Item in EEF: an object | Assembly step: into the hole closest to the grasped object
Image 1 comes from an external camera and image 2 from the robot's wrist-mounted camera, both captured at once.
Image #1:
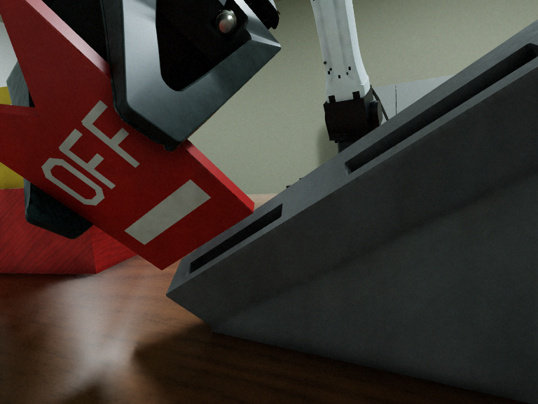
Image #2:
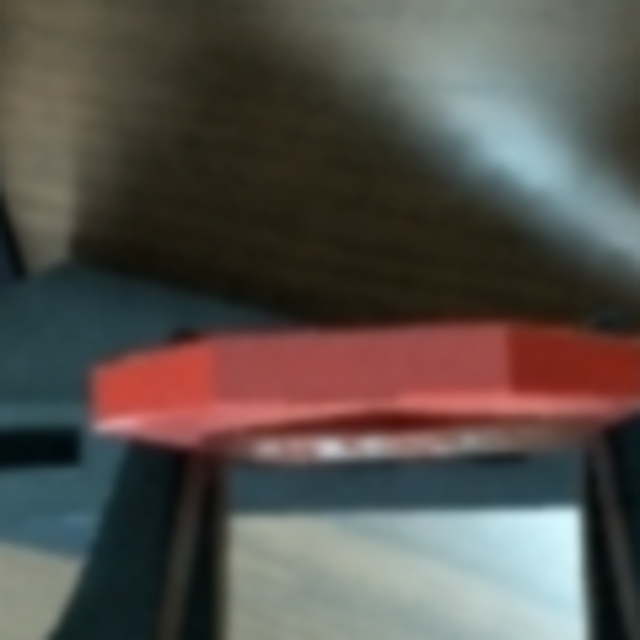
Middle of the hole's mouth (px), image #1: [230, 242]
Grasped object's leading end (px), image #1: [205, 239]
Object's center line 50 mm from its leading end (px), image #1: [66, 130]
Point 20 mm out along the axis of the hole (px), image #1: [184, 204]
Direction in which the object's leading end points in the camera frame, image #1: [0.64, 0.63, 0.45]
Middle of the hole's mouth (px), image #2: [379, 443]
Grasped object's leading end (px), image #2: [414, 439]
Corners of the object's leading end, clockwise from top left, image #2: [266, 429], [560, 415], [562, 449], [267, 463]
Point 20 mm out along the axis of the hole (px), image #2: [375, 443]
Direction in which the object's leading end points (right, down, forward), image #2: [-0.01, 0.12, 0.99]
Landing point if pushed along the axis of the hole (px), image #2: [414, 439]
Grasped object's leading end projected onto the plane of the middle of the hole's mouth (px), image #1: [219, 250]

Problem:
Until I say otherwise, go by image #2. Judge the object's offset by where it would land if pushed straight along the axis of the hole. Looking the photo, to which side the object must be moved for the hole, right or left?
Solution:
Left

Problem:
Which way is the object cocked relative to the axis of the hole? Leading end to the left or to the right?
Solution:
Right

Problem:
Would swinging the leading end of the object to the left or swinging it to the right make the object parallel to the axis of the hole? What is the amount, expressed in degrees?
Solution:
Left, 2.5°

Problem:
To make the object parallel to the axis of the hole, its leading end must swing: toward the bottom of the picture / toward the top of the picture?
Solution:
Up

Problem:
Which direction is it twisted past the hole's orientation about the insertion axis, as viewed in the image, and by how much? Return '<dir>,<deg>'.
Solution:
counterclockwise,1.7

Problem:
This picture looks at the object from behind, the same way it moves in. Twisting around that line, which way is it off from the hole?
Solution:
Counterclockwise.

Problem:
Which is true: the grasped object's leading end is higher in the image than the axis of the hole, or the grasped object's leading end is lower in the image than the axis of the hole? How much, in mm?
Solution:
Higher, 0.6 mm

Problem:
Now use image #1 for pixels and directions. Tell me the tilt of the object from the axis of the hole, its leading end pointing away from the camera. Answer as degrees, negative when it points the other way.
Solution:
3.9

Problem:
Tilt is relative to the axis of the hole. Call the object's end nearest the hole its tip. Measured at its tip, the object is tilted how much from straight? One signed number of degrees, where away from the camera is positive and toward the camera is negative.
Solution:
+3.9°
